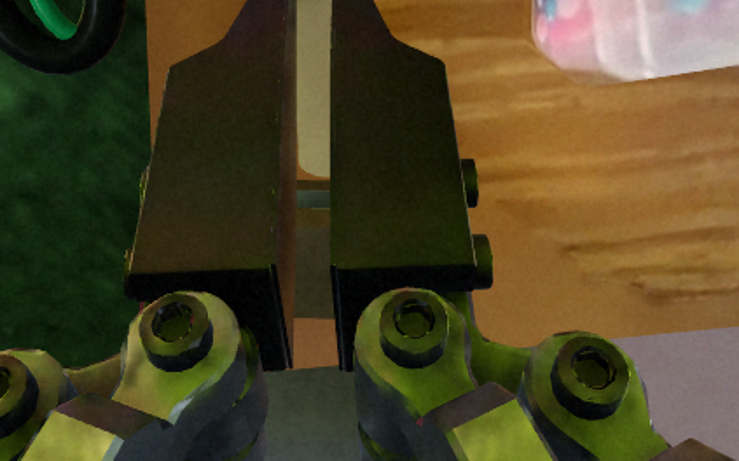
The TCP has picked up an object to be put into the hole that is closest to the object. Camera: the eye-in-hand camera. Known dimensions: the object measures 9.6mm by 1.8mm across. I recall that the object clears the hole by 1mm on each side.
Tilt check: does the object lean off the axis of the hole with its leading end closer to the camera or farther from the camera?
Closer
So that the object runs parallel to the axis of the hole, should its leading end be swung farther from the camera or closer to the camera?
Farther
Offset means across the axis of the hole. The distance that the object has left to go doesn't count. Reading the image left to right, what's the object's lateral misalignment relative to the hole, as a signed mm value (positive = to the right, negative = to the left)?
+4.5 mm
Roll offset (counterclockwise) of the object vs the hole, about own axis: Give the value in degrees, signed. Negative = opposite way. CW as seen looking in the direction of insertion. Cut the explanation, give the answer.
-2
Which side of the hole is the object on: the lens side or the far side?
the far side
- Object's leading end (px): (325, 174)
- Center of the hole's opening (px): (303, 199)
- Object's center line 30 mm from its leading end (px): (318, 45)
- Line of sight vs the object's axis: 44°
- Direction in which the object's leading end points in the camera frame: [0.00, 0.78, 0.63]
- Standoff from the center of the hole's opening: 0.0031 m
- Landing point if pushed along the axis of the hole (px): (326, 185)
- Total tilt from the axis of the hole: 5°
